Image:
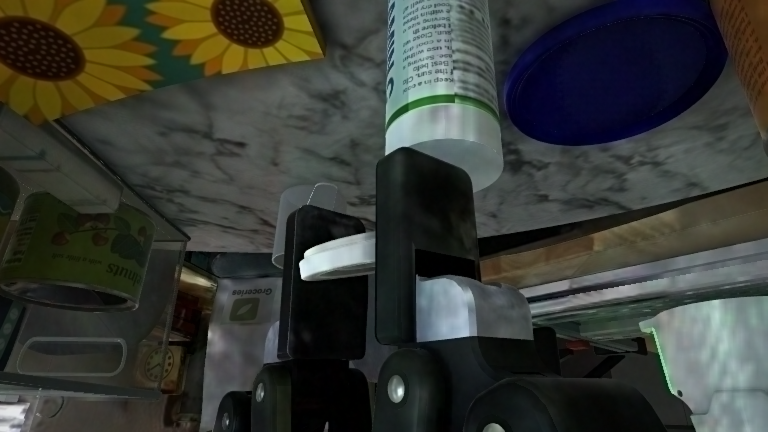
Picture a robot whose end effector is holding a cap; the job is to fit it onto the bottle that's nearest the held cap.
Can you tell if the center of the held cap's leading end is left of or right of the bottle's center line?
left

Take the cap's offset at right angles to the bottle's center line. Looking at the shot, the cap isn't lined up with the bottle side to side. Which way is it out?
Left

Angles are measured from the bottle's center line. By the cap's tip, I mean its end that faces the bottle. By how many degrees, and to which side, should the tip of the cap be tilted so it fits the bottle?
10.5° to the right

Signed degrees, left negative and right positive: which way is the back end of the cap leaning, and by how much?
+10.5°

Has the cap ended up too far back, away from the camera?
No

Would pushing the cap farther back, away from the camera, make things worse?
No

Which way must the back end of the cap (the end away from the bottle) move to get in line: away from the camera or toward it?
Toward it

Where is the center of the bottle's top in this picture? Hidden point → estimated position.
[443, 172]

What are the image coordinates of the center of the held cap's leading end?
[371, 242]

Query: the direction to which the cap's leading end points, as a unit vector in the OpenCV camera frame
[-0.18, -0.96, 0.19]

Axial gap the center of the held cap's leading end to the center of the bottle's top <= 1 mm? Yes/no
no

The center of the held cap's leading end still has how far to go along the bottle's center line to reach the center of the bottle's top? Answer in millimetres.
19.0 mm

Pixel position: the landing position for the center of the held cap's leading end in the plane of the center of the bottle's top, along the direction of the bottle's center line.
[374, 170]

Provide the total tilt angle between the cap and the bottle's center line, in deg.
17.2°
